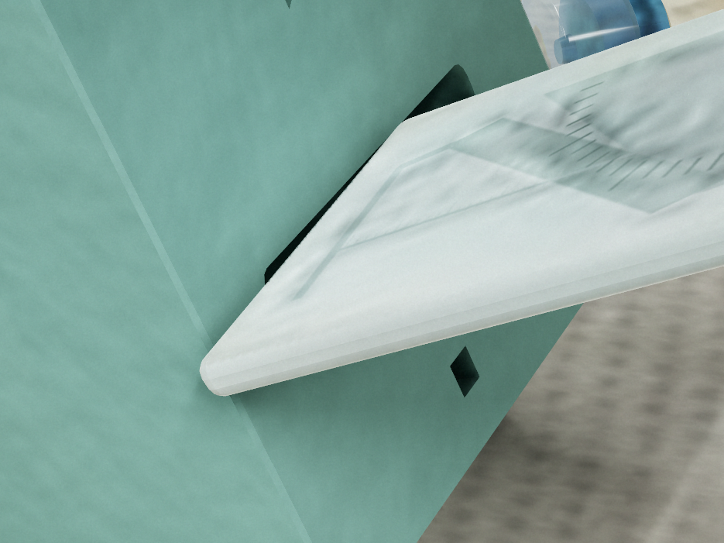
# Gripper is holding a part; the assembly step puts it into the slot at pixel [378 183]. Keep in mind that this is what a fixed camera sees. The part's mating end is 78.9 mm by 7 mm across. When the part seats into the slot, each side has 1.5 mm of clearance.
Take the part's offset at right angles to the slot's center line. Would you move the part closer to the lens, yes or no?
No
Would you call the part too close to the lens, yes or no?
Yes
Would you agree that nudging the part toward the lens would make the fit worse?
Yes
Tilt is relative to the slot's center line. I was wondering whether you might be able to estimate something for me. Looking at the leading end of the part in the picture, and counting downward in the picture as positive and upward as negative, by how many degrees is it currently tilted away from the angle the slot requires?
+5.5°
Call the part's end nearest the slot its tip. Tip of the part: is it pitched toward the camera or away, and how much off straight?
Away, 3.1°
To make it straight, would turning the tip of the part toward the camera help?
Yes
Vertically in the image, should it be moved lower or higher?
Higher
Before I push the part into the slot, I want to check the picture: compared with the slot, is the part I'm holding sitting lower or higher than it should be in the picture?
lower
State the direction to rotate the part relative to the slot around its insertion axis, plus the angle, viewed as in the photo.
clockwise, 2.4°
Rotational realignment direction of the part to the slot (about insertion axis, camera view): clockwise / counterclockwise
clockwise
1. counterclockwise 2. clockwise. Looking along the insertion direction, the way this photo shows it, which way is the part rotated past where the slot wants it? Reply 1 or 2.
1
